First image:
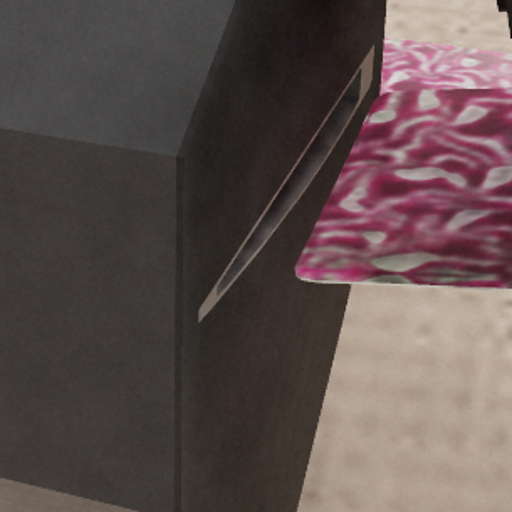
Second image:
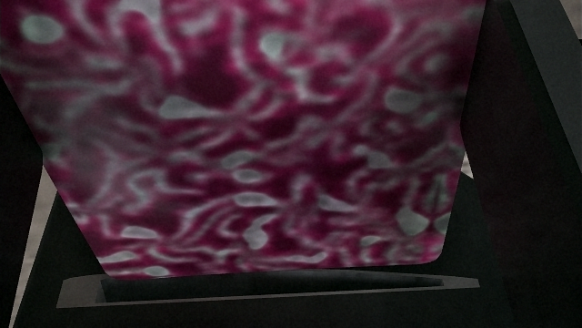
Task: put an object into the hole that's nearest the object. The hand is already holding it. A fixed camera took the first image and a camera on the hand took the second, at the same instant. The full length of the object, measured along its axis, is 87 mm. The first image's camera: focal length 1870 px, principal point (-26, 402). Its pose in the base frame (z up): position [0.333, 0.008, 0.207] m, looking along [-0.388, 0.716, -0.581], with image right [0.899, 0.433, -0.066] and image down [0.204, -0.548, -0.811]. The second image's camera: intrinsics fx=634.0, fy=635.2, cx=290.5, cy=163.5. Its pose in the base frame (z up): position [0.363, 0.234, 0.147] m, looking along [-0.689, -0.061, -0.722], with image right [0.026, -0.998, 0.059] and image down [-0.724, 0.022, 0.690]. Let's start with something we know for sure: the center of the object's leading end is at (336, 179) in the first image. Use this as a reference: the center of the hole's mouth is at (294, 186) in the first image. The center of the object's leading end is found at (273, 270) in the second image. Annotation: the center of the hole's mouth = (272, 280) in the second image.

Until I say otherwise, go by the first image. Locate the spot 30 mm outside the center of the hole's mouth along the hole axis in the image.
(511, 222)
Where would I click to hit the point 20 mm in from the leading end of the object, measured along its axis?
(485, 182)
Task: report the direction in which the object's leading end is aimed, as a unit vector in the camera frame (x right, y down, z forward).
[-0.92, -0.07, 0.38]
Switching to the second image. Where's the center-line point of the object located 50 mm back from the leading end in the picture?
(241, 52)
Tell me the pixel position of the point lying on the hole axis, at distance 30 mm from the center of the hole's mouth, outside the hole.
(274, 164)
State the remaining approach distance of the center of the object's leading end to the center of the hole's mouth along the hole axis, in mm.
6 mm
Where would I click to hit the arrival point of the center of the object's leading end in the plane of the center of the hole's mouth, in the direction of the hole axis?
(273, 290)
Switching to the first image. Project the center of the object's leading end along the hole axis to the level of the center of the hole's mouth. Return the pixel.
(295, 172)
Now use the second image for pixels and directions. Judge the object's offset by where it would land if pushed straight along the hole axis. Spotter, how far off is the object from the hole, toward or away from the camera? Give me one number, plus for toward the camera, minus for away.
+2 mm
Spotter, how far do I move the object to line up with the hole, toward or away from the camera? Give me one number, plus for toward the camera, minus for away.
-2 mm
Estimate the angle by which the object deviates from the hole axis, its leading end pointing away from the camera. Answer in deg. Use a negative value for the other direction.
6
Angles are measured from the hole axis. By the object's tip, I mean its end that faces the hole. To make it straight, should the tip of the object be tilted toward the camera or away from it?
The tip should be tilted 6° toward the camera.
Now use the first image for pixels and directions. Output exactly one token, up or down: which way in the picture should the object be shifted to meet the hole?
down
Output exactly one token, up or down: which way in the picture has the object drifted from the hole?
up
